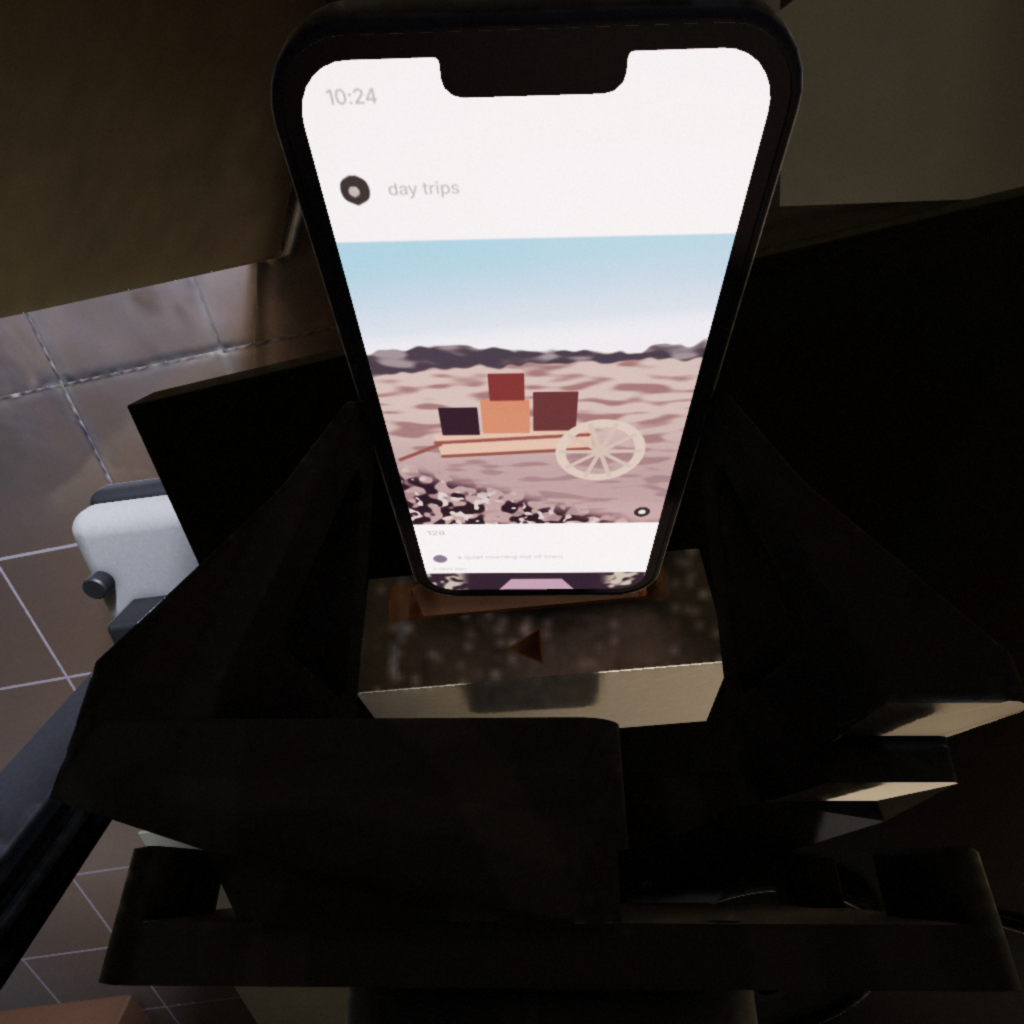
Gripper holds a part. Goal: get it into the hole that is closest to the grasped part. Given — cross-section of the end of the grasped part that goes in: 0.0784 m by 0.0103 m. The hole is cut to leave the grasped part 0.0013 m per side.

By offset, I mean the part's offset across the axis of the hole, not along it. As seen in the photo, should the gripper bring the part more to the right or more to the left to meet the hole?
It should bring it more to the left.

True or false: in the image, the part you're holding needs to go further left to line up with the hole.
True

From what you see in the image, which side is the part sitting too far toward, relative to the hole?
The right

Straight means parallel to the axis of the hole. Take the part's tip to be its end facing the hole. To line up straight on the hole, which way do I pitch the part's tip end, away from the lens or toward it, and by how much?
Toward the lens, 2°

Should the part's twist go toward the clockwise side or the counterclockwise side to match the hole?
counterclockwise

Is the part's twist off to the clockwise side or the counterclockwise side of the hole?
clockwise

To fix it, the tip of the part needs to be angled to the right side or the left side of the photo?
It needs to be angled to the right side.

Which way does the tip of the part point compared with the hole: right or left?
Left

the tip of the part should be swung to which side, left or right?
right
